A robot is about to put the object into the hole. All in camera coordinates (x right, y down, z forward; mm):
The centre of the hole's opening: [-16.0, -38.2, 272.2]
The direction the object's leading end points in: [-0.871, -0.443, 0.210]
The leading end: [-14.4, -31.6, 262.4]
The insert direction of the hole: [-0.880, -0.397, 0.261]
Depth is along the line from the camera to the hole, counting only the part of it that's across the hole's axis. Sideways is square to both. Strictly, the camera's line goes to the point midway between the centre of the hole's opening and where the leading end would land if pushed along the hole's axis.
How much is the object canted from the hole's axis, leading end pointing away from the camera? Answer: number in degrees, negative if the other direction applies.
-3

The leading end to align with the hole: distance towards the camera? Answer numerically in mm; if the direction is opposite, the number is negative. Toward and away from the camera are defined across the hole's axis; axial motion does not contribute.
-9

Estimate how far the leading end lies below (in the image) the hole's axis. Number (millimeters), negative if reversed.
5

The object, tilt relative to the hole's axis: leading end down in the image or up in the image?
up
